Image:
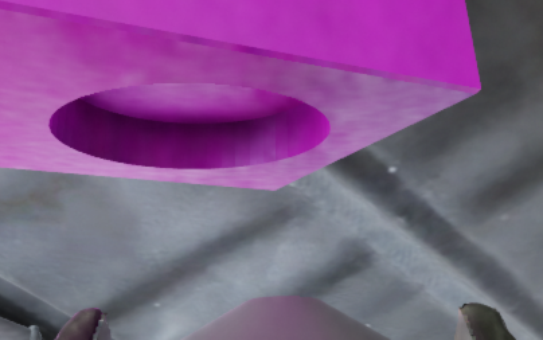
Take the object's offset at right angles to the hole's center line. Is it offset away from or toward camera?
Away
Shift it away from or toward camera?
Toward
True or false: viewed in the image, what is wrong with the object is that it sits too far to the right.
True
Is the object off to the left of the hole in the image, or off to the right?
It's off to the right.
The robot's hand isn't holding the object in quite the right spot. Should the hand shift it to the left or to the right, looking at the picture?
It should shift it to the left.
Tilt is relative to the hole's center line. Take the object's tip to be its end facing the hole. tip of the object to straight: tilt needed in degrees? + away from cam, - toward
-4°
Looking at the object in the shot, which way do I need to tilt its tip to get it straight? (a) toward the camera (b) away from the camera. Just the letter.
a
